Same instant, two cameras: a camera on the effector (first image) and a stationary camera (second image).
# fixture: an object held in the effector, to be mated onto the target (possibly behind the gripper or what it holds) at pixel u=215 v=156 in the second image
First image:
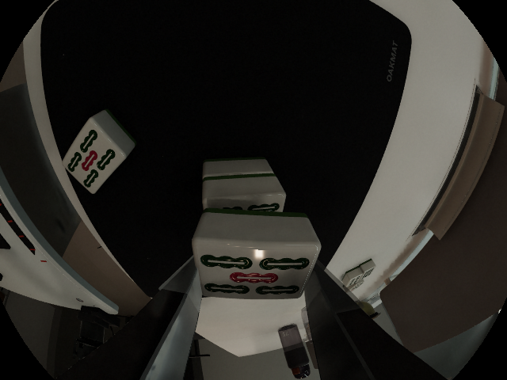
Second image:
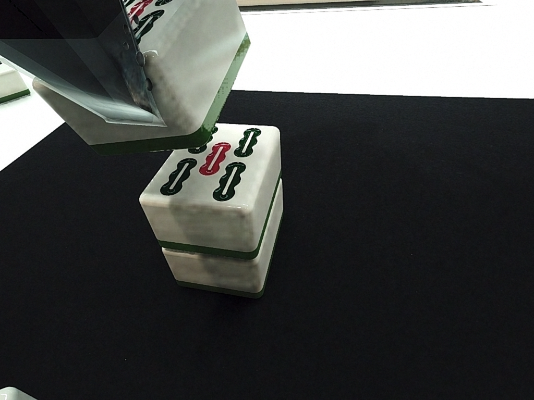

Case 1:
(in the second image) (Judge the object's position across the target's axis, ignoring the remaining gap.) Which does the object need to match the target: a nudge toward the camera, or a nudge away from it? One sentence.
It needs a nudge toward the camera.
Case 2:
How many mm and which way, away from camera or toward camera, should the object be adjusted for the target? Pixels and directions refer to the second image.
2.9 mm toward the camera.
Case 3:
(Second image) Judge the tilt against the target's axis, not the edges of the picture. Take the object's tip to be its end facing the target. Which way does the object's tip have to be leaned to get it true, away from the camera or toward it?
Toward
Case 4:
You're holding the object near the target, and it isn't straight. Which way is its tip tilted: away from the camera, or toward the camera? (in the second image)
away
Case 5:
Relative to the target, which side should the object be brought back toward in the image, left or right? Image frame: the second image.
Right
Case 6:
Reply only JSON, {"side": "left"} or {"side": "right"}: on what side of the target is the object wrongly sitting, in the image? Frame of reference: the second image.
{"side": "left"}
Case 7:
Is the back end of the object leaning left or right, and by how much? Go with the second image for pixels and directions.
Left, 15.8°
